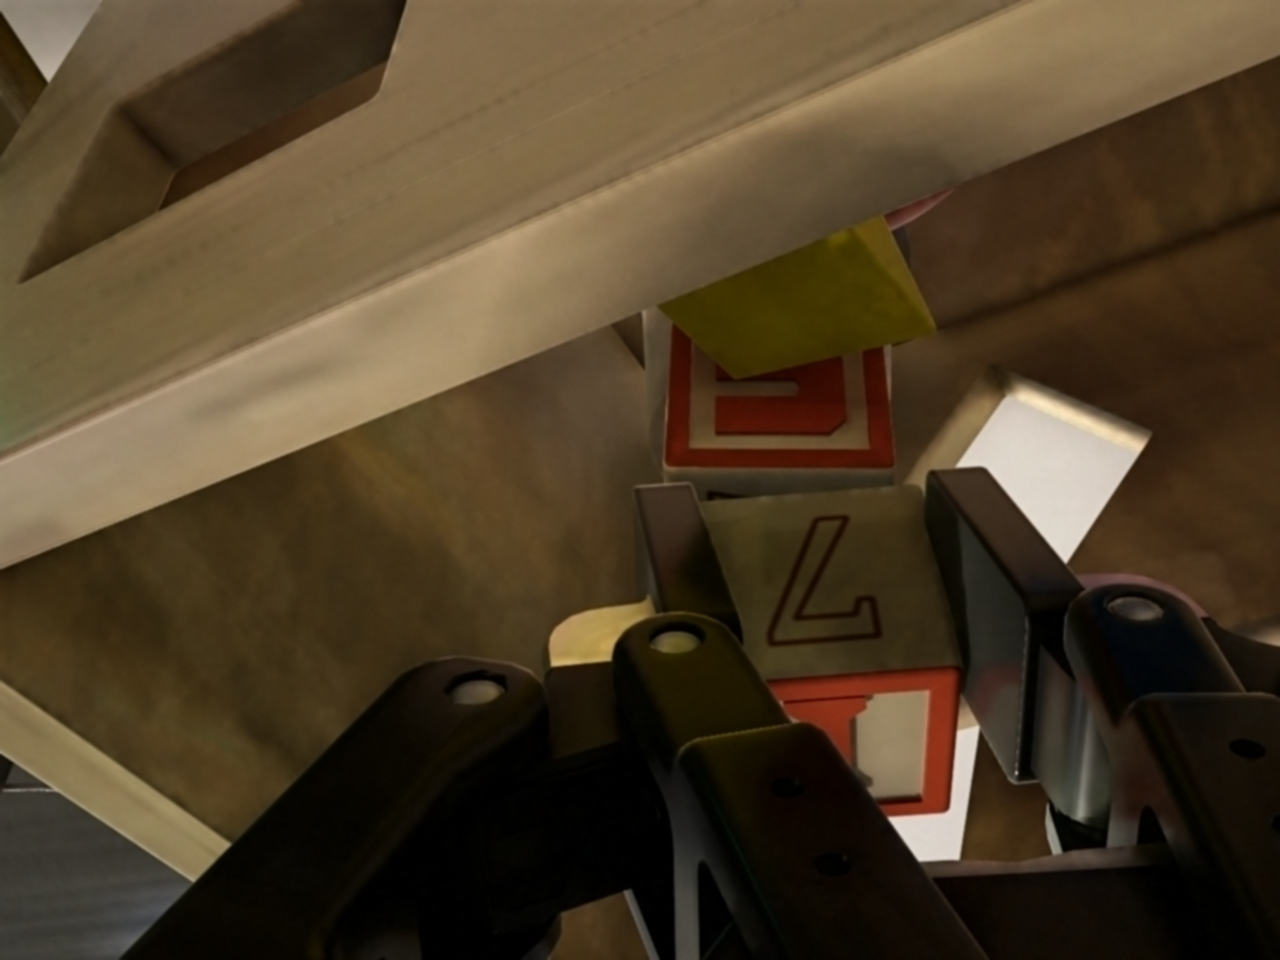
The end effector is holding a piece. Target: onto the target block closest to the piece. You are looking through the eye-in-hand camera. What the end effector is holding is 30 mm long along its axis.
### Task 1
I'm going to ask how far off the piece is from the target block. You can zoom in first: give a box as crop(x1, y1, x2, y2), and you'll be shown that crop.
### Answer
crop(500, 390, 1000, 890)
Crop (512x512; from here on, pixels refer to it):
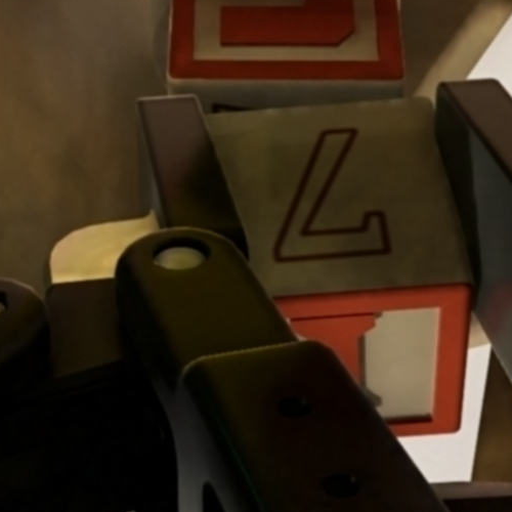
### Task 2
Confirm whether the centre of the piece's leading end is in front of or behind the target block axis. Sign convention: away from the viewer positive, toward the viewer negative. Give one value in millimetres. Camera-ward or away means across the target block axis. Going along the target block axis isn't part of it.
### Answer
1.6
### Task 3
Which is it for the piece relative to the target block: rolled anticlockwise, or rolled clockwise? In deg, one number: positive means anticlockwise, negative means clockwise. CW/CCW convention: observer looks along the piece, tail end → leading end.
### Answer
3
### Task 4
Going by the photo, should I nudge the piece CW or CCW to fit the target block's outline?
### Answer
Nudge it 3° CW.
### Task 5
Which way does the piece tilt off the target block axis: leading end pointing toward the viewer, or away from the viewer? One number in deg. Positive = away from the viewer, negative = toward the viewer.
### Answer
1
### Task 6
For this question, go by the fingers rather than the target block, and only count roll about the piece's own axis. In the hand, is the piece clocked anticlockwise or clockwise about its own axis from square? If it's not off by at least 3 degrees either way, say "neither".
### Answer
Anticlockwise
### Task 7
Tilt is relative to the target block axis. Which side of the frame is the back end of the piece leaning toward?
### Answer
Right
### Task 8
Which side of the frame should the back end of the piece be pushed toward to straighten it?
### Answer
Left
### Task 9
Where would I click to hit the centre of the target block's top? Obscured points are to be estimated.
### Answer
(283, 158)
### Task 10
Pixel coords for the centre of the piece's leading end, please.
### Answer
(312, 182)
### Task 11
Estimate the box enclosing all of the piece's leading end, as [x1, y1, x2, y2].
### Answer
[190, 91, 432, 264]
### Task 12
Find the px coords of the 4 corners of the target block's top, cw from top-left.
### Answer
(165, 76), (408, 77), (390, 232), (173, 229)
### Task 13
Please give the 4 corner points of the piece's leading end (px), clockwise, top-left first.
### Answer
(190, 111), (432, 91), (424, 247), (206, 264)
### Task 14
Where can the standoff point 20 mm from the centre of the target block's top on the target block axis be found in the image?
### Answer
(285, 280)
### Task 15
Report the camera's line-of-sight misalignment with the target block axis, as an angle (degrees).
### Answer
48
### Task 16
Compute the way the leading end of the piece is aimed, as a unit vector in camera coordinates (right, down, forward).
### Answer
[-0.02, -0.69, 0.72]
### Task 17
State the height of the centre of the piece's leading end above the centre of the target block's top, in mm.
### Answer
3.0
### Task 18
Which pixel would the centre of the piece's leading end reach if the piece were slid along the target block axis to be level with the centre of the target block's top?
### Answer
(312, 165)
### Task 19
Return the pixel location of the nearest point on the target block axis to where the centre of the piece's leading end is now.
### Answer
(283, 175)
